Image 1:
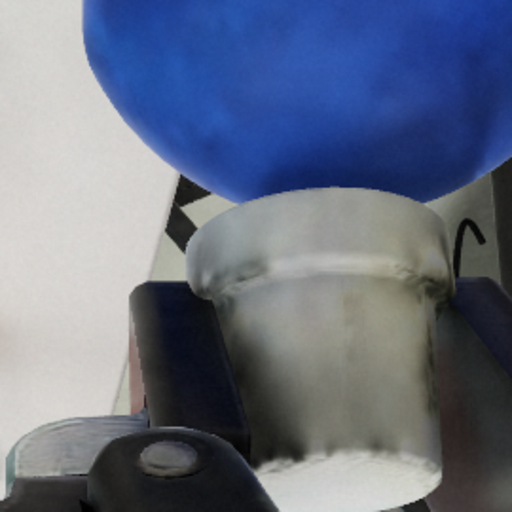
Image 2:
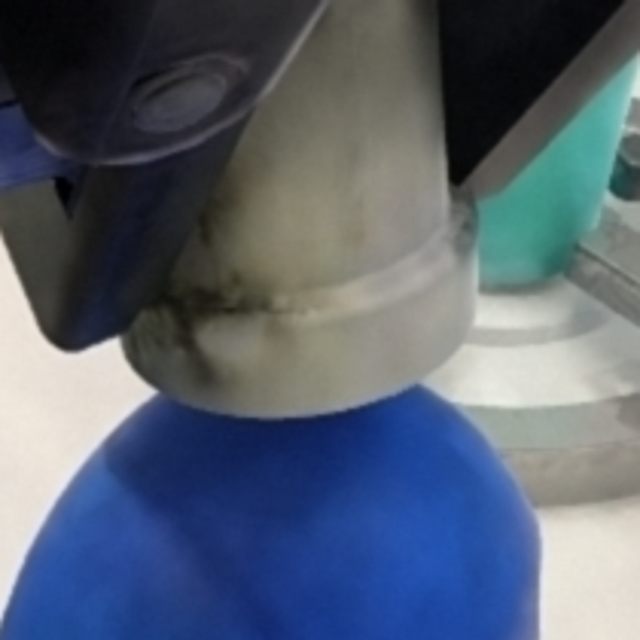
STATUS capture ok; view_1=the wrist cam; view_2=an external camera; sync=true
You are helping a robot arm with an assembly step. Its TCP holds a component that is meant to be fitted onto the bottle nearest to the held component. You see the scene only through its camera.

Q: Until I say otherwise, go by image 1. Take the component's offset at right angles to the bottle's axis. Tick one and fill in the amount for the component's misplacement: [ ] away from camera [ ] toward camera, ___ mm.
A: Away from camera, 3.3 mm
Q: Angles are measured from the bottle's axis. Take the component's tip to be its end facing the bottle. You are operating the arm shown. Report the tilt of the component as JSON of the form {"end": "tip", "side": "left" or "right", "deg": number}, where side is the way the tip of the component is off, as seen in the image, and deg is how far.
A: {"end": "tip", "side": "left", "deg": 2}
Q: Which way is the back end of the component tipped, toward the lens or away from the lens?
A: Away from the lens
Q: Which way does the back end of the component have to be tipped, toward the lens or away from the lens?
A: Toward the lens
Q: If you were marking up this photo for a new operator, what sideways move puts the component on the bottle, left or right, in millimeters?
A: Right, 5.6 mm
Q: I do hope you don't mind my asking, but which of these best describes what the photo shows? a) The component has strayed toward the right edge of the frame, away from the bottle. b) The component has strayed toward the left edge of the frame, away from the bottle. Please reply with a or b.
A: b
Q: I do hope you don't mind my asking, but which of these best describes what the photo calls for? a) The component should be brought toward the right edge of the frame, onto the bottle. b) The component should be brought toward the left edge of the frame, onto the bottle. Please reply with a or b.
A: a
